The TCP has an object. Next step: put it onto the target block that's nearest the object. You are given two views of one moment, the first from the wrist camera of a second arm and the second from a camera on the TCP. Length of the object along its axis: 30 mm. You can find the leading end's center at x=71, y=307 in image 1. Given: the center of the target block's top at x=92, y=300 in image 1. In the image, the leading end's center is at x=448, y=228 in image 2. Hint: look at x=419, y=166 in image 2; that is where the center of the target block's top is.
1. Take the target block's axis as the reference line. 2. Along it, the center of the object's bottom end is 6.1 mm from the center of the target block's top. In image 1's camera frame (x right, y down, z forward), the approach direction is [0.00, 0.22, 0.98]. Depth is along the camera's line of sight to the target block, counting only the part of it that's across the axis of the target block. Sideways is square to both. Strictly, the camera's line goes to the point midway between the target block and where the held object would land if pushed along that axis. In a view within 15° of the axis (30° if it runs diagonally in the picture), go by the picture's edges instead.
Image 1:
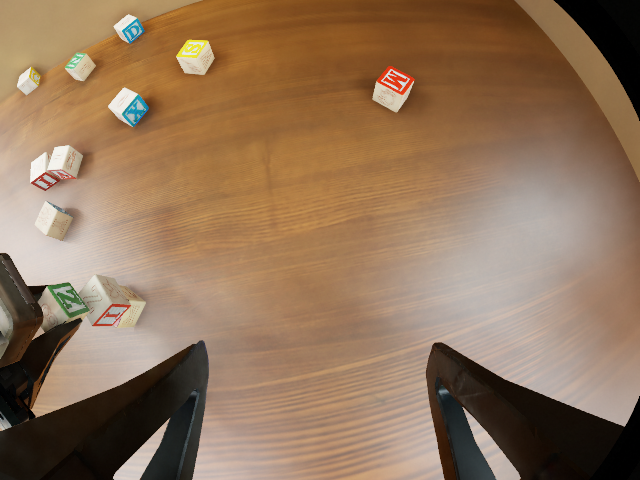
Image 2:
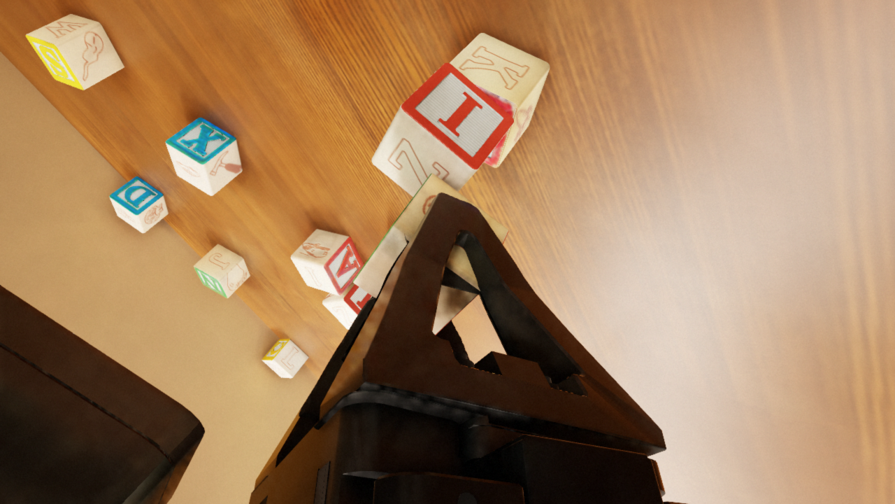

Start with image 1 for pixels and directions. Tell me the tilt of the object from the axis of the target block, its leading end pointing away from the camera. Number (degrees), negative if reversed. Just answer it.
+7.2
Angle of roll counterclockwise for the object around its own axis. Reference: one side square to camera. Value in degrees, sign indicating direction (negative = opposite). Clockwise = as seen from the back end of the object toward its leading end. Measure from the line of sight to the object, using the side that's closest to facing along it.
+27.4
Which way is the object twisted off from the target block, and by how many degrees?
Counterclockwise, 1.7°
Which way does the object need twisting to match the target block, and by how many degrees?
Clockwise, 1.7°
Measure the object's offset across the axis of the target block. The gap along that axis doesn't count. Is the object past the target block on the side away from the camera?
Yes
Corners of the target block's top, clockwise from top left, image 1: x=94, y=273, x=112, y=303, x=91, y=326, x=74, y=296
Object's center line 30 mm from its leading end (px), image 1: x=48, y=314
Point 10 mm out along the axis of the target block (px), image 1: x=84, y=299
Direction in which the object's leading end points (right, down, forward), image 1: [-0.13, 0.01, 0.99]
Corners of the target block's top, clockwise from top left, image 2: x=399, y=106, x=476, y=171, x=435, y=217, x=368, y=162
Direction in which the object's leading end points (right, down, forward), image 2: [0.33, -0.59, 0.74]
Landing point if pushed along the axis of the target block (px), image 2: x=457, y=216
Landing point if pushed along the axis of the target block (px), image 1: x=75, y=308
